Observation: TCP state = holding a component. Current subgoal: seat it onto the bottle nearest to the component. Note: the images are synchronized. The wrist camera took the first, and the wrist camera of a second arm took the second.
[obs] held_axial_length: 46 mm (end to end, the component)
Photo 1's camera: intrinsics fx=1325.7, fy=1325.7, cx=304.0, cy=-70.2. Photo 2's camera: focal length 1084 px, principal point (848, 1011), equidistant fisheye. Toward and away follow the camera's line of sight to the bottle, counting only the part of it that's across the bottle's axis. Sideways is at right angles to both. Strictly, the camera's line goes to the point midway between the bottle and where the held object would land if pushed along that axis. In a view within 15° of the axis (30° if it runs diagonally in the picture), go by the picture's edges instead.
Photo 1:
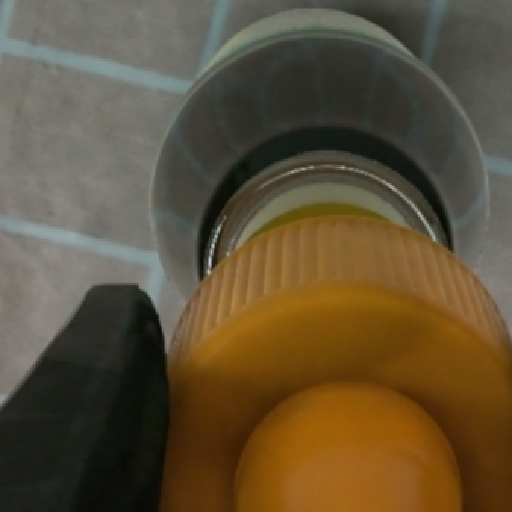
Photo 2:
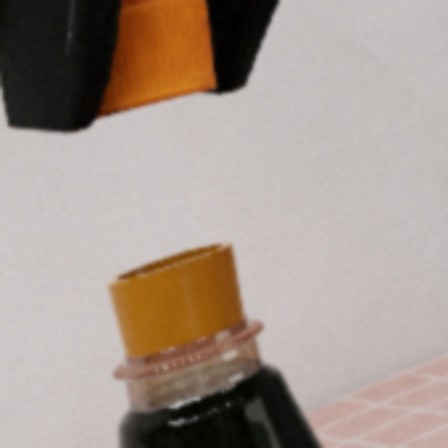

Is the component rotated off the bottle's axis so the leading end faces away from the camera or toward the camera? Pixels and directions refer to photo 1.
toward
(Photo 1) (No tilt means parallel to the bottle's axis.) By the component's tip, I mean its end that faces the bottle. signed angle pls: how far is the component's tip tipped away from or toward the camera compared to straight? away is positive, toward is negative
-3°
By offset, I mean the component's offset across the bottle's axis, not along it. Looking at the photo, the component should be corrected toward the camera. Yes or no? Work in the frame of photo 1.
No
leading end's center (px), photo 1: (341, 388)
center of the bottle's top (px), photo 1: (330, 314)
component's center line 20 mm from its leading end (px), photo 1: (350, 494)
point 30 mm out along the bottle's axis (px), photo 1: (338, 407)
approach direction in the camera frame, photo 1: [-0.01, 0.01, 1.00]
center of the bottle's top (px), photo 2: (168, 261)
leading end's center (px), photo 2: (134, 108)
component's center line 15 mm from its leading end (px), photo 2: (128, 35)
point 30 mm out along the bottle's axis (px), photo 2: (144, 118)
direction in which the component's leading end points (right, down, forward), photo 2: [-0.09, 0.63, 0.77]
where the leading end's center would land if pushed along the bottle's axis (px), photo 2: (160, 263)
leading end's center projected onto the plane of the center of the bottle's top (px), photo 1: (331, 292)
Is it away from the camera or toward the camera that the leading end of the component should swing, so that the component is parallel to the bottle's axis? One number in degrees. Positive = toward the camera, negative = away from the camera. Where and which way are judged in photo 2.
2
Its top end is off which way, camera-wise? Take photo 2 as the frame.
Toward the camera.
